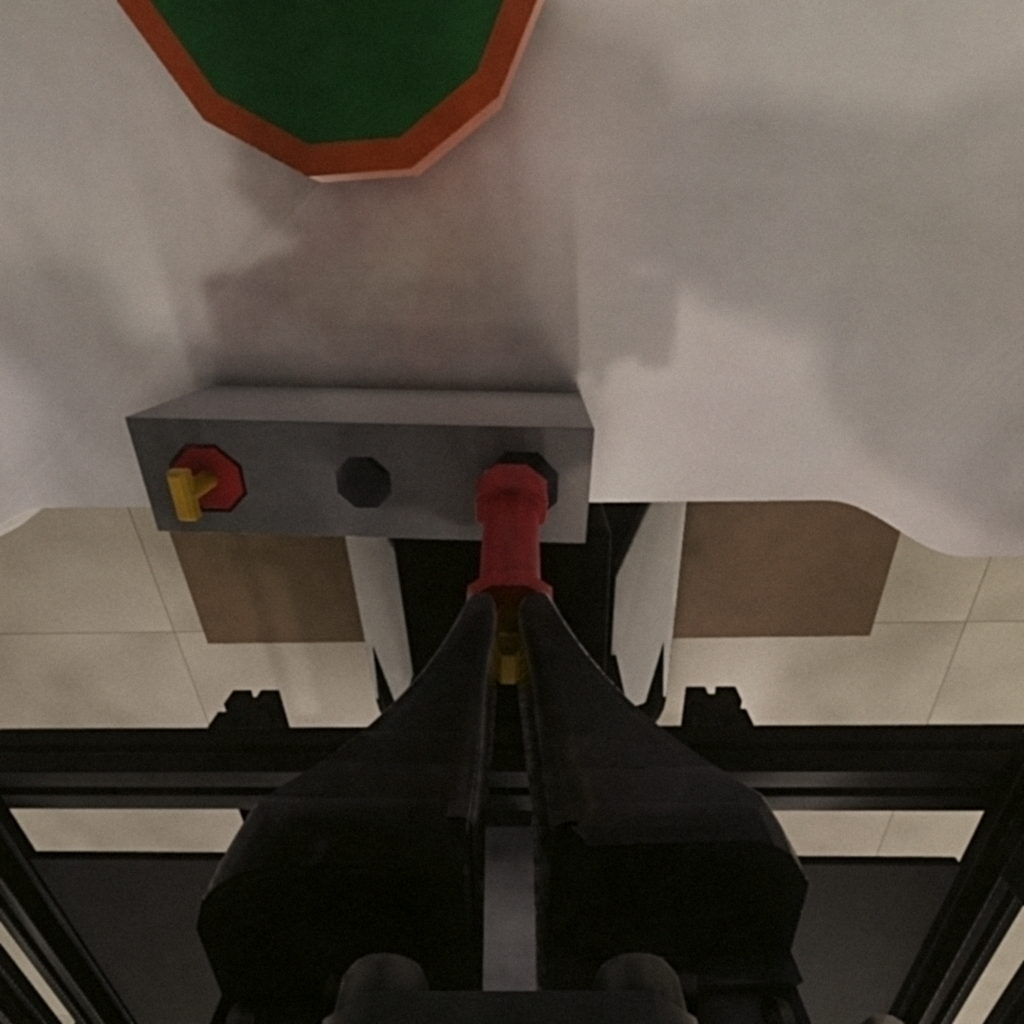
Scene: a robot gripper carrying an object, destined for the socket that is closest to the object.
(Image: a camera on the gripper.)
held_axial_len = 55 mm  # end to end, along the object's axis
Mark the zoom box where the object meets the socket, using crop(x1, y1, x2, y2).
crop(310, 410, 630, 730)
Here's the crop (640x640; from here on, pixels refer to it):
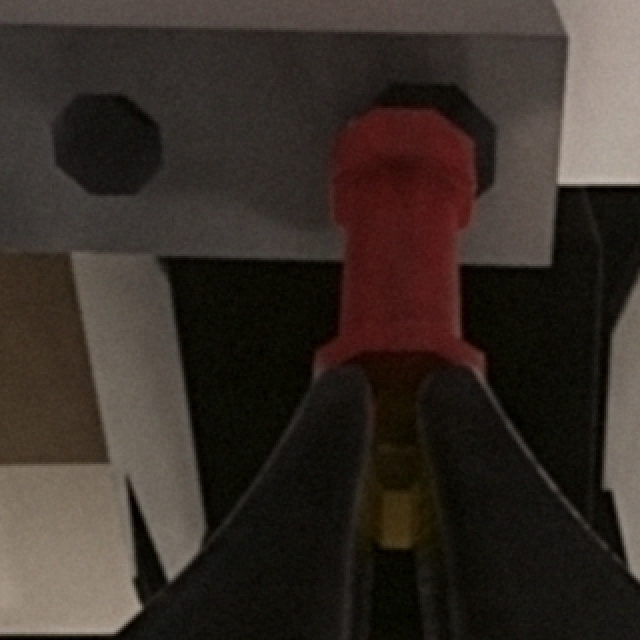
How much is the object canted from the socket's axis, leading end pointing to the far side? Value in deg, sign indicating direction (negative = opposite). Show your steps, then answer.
If it were straight, the object would be seen about 22° from end-on
It's seen about 44° from end-on
Its rear end leans 44 - 22 = 22° to the far side, so its leading end points to the near side
So: -22
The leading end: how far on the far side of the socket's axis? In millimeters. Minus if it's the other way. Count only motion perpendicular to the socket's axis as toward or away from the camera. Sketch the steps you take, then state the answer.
Leading end at (403, 155), socket at (422, 153)
Gap along the axis ≈ 6.3 mm
Pushed straight in, it lands at (404, 139)
Its miss has a component of 13.4 px to the near side
Scale that way ≈ 6.42 px/mm
Offset = 13.4 / 6.42 = 2.1 mm
So: -2.1
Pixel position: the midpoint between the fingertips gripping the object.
(397, 436)
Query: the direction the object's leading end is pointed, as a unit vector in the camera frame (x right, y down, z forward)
[0.01, -0.72, 0.69]
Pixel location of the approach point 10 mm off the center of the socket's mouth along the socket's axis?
(420, 181)
